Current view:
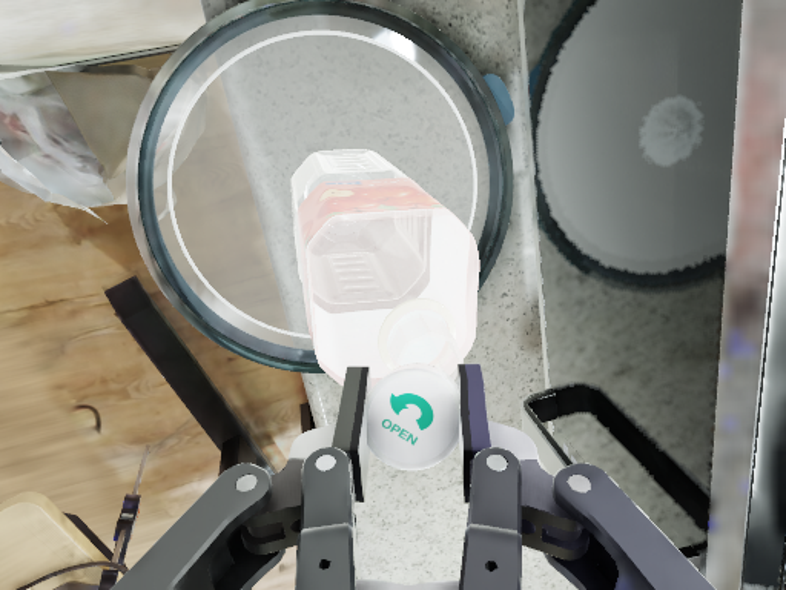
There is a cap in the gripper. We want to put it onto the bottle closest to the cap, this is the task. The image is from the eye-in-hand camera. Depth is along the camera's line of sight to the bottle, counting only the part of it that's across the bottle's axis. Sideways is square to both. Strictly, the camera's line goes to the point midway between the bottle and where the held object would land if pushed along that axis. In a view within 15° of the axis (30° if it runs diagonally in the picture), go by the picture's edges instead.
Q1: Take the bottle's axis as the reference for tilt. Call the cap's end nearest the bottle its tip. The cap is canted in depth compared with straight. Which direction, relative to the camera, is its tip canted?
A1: Away from the camera

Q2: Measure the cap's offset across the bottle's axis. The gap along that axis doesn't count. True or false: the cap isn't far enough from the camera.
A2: False

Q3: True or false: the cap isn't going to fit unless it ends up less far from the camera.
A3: True

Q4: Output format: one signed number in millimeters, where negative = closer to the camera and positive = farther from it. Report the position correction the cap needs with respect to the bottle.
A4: -3.9

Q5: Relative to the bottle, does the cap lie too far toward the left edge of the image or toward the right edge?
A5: It lies too far toward the left edge.

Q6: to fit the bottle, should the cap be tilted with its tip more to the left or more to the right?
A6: left
